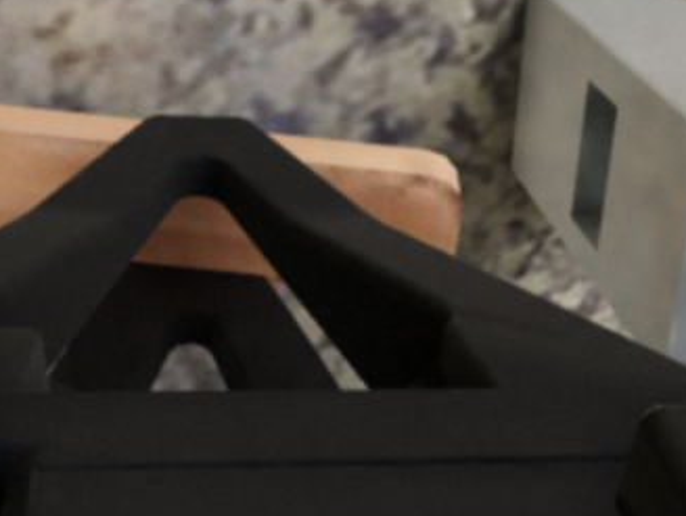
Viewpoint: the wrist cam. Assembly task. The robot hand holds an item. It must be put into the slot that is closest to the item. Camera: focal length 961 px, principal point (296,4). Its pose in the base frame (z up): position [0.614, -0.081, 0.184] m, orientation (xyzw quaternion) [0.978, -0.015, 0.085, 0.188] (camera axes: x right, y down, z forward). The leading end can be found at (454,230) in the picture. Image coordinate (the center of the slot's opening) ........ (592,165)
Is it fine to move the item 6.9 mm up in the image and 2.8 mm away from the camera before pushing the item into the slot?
No. Tilt the item's rear end 11.5° down in the image and 7.9° towards the camera, pivoting on its leading end. Roll it 2.5° counterclockwise, as seen from its rear end. Then make that move, and slide it straight in.

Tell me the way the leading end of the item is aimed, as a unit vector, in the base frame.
[0.97, -0.09, 0.23]

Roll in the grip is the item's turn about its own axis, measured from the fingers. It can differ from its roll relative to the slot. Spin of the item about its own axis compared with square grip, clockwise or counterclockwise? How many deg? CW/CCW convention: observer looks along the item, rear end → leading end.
Clockwise, 1.1°

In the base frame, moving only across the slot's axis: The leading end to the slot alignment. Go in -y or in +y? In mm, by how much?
+y, 4.0 mm

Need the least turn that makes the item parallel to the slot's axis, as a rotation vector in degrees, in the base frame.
[0, 13, 5]

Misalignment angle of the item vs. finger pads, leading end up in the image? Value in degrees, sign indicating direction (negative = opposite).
0.1

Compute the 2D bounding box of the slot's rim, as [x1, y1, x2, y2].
[570, 79, 617, 252]

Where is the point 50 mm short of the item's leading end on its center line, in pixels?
(87,191)

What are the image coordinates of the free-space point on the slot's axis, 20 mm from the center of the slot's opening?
(459,178)

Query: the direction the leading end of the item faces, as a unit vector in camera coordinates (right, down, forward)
[0.99, 0.10, -0.02]

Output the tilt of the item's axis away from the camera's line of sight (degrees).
80.6°

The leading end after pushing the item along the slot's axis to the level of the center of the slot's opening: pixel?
(609,214)
